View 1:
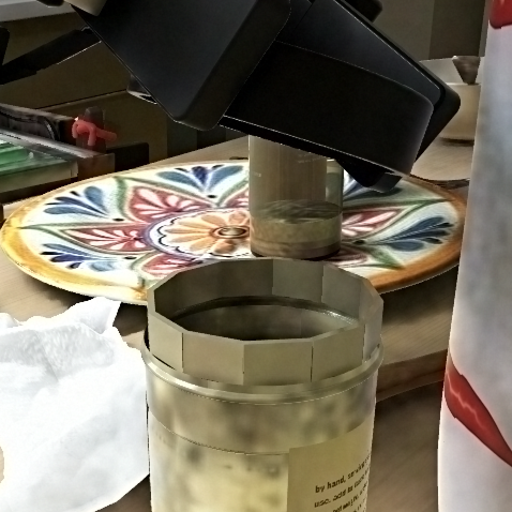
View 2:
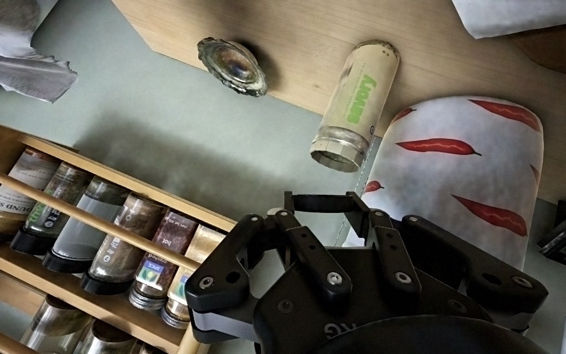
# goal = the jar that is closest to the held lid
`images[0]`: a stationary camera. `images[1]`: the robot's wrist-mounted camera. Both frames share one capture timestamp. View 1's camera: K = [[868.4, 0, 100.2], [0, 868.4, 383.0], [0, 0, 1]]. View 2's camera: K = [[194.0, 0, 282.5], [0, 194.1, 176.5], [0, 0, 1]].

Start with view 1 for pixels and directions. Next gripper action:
Tilt the held lid's tail end 18° left and 14° closer to the camera, pivoting on its leading end. Then guide it straight on.
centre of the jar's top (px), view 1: (260, 295)
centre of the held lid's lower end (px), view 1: (265, 134)
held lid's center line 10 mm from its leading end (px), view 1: (284, 75)
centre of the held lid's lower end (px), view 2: (320, 195)
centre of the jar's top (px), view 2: (333, 162)
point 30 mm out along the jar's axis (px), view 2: (320, 195)
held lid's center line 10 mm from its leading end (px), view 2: (320, 207)
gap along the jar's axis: 30 mm
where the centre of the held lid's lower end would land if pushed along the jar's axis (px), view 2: (333, 162)
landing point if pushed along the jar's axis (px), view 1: (261, 295)
